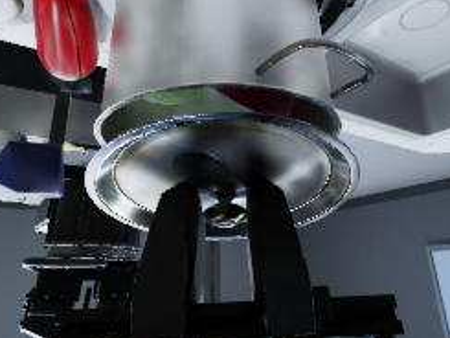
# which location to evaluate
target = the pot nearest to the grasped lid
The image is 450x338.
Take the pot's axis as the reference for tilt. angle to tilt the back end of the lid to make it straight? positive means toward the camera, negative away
-14°
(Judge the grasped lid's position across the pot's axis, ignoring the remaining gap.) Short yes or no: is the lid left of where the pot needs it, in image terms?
No
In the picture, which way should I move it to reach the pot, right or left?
left
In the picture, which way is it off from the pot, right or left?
right
